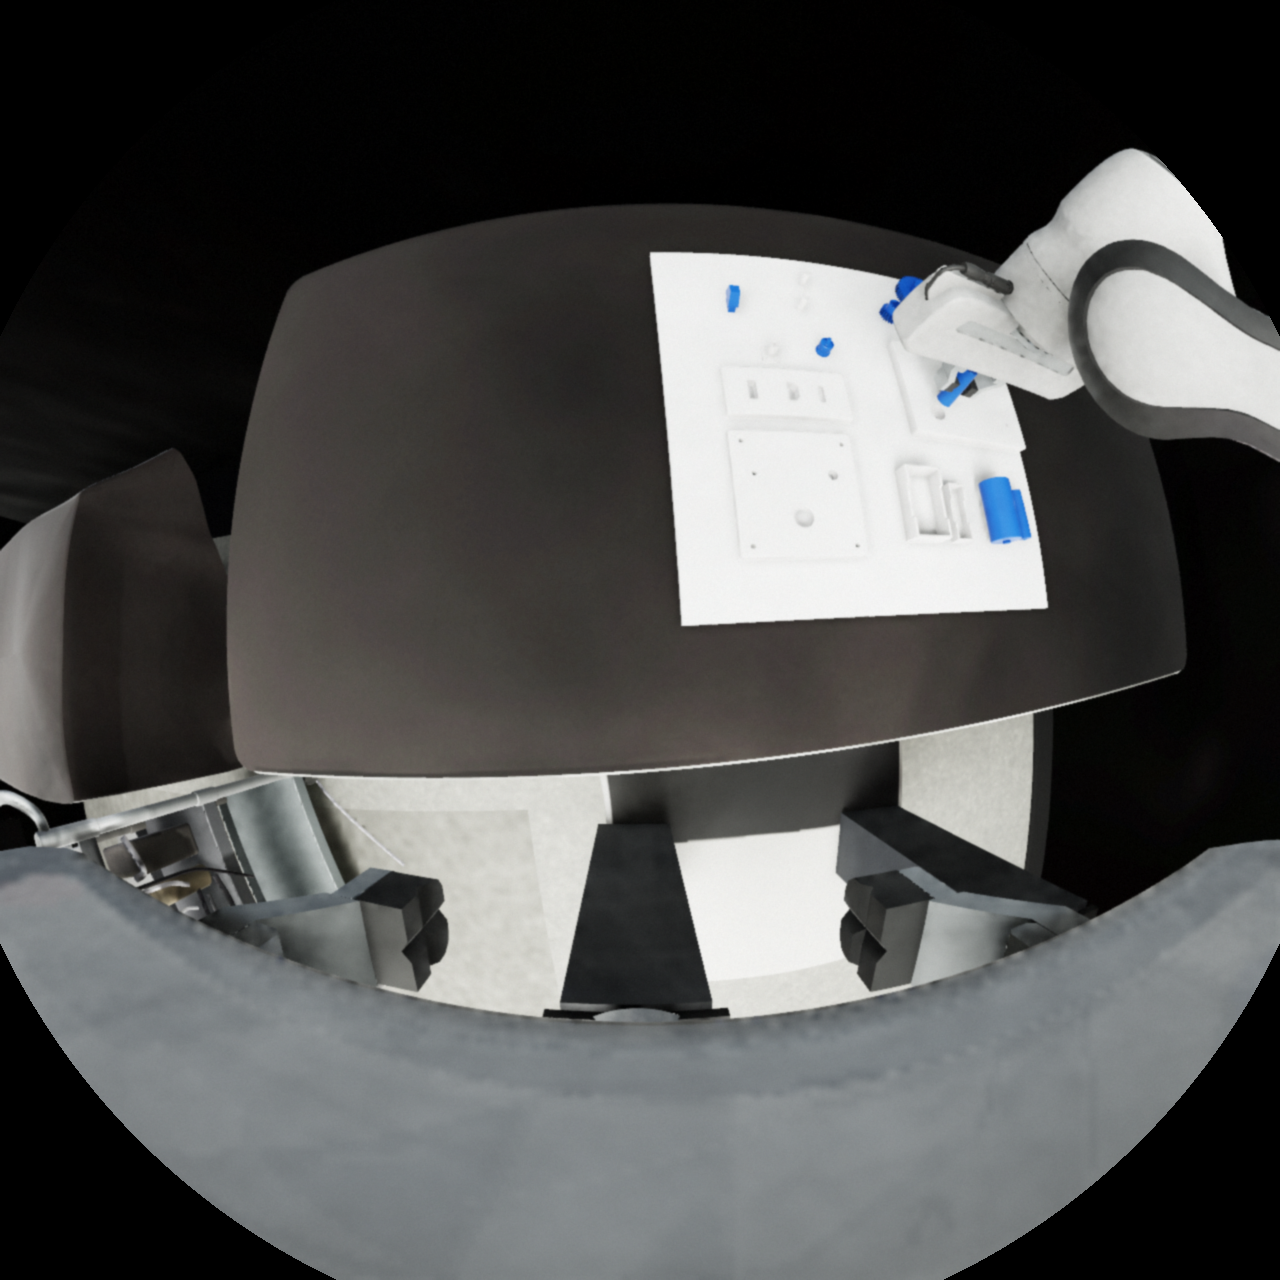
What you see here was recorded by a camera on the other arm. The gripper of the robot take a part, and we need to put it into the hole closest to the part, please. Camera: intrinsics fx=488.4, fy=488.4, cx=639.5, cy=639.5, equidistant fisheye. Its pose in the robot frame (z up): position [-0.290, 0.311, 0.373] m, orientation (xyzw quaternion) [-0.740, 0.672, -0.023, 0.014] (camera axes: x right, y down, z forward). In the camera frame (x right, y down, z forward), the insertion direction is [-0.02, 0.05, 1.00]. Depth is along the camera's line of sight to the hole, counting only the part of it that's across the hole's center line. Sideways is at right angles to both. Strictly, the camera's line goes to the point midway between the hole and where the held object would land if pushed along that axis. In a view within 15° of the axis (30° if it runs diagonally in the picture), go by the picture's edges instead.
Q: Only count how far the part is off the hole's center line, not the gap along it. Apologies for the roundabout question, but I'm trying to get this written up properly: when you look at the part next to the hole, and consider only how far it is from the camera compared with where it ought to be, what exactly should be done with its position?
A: Move it closer to the camera
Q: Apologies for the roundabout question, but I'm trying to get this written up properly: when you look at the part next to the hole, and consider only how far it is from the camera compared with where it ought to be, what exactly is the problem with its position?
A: It's too far from the camera
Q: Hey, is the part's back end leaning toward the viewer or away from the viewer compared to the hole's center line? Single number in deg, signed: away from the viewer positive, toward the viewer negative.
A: 11
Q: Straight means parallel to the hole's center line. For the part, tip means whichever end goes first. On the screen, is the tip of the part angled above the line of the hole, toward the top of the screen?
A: No
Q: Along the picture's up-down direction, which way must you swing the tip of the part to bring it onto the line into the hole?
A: Upward
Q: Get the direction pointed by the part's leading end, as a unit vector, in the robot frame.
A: [-0.23, 0.05, -0.97]
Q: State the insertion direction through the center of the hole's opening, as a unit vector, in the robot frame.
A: [0.00, 0.00, -1.00]
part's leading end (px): x=943, y=400
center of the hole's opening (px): x=938, y=411
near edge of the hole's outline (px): x=934, y=415
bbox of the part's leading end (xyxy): [936, 394, 950, 407]
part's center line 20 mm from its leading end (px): x=954, y=387
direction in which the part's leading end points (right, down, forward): [-0.08, 0.27, 0.96]
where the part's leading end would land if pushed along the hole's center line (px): x=937, y=405
